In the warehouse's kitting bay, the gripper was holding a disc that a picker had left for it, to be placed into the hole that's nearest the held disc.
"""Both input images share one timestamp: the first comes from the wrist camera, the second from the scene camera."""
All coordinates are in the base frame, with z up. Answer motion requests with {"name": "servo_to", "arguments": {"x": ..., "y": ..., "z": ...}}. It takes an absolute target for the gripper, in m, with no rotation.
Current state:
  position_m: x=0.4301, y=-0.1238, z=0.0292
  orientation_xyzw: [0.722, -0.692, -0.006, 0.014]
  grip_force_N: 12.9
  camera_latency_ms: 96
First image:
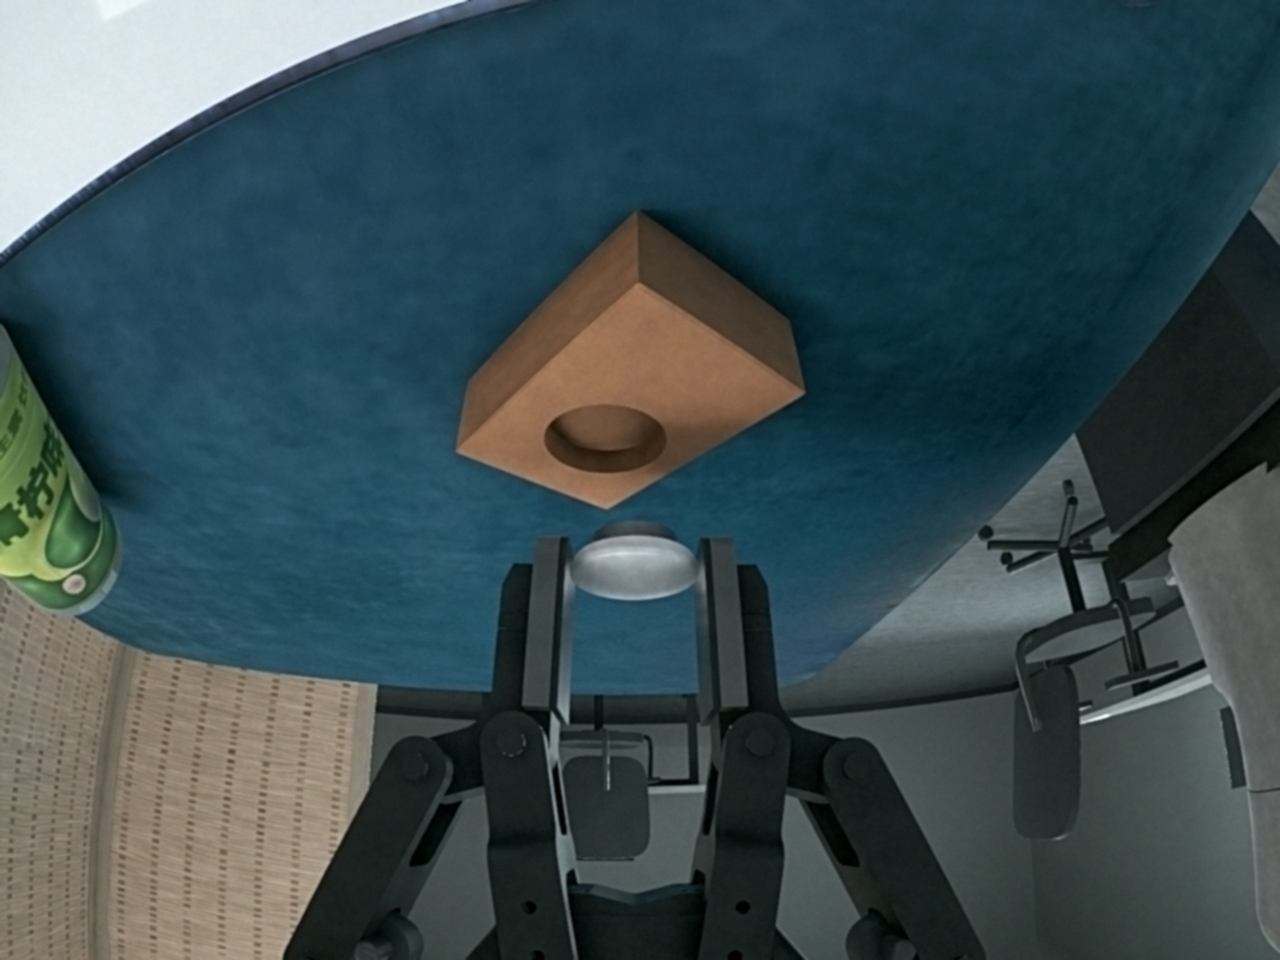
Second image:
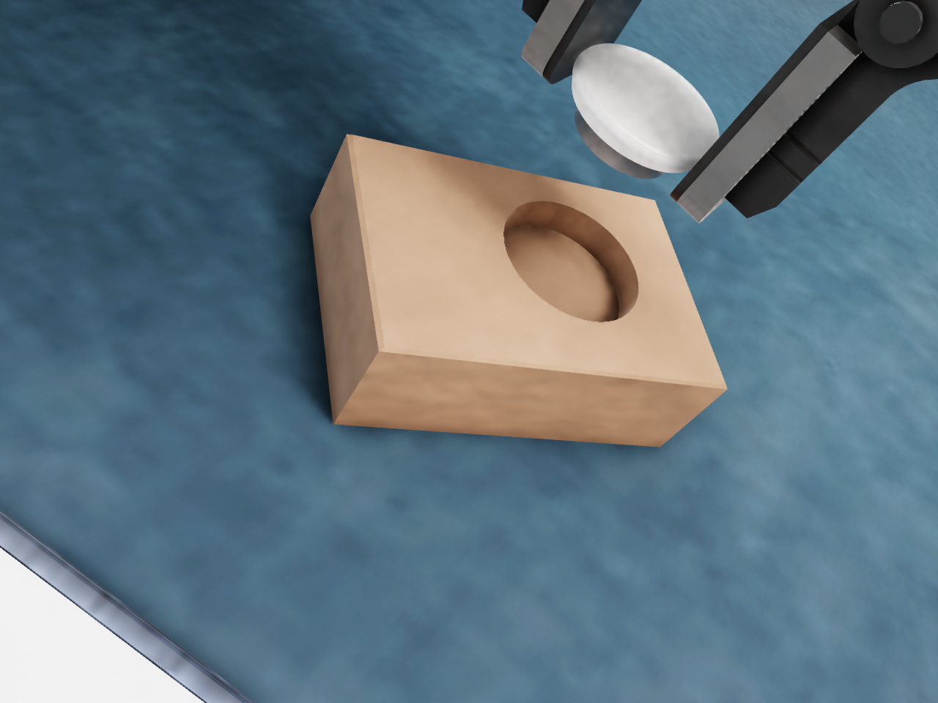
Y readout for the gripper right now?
-0.1238
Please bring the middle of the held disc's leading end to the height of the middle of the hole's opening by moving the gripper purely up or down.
{"name": "servo_to", "arguments": {"x": 0.4301, "y": -0.1238, "z": 0.0040}}
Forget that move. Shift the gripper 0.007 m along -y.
{"name": "servo_to", "arguments": {"x": 0.4301, "y": -0.1308, "z": 0.0292}}
